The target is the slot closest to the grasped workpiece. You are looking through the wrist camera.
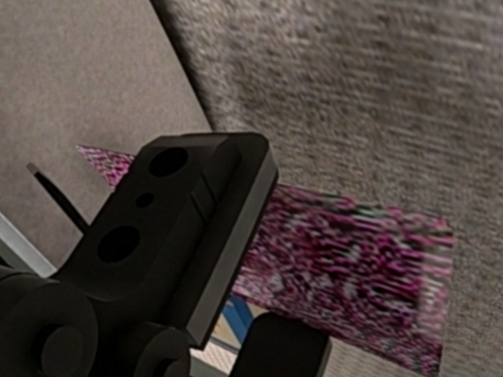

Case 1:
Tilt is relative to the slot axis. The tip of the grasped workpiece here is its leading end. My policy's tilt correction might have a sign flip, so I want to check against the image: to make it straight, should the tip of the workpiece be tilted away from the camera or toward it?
The tip should be tilted toward the camera.
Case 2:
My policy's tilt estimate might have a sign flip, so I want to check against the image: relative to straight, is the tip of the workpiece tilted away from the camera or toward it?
The tip is tilted away from the camera.
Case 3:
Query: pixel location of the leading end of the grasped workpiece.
[129, 213]
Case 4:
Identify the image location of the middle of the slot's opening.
[92, 236]
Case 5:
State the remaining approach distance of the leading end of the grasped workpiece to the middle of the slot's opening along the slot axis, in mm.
10.8 mm
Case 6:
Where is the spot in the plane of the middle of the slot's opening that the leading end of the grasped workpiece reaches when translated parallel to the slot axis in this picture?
[103, 204]
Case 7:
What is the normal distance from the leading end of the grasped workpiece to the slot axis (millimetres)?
10.1
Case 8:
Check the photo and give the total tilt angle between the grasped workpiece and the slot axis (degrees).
3.9
